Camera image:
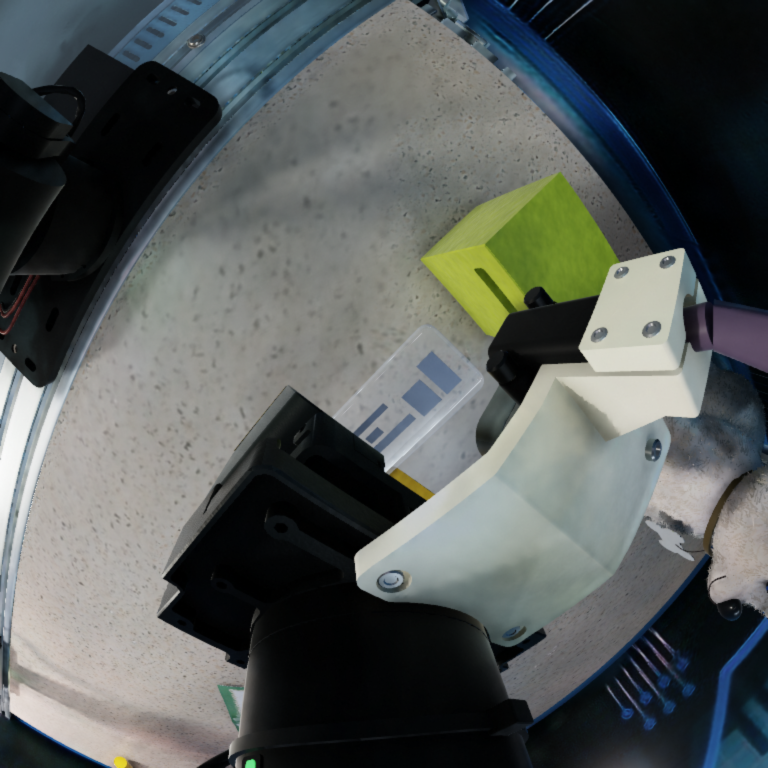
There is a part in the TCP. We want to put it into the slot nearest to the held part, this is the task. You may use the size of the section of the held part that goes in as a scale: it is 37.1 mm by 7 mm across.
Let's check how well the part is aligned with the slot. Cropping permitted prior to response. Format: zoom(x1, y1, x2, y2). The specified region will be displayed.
zoom(320, 240, 610, 530)
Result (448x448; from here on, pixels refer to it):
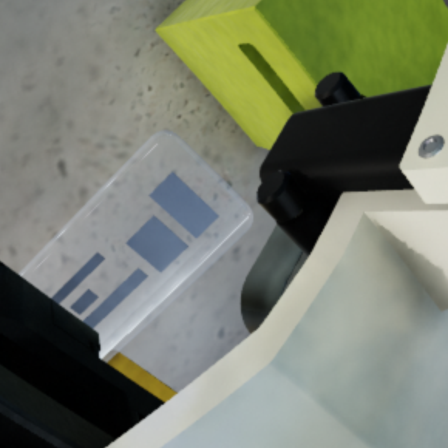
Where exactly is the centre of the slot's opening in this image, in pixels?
(287, 98)
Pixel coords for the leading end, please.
(214, 170)
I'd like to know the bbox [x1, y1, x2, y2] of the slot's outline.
[235, 43, 336, 151]
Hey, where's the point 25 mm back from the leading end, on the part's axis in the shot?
(148, 236)
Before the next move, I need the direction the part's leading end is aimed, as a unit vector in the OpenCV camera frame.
[0.68, -0.70, -0.23]
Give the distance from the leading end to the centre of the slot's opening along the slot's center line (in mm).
30.6
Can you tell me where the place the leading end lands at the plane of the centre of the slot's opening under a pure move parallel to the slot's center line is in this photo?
(291, 91)
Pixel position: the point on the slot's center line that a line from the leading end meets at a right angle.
(214, 174)
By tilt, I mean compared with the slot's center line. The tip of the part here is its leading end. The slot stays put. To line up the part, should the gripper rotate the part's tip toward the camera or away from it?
Rotate the tip 10.2° away from the camera.
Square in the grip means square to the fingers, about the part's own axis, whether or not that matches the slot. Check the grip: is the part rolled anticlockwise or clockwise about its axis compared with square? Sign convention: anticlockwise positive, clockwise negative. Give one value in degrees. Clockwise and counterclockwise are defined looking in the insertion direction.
0.1
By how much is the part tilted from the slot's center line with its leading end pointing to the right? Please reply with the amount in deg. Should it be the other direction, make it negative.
0.5
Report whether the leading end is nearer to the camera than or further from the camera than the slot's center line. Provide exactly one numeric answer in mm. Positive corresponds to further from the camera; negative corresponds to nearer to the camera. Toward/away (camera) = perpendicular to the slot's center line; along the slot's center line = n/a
-5.9
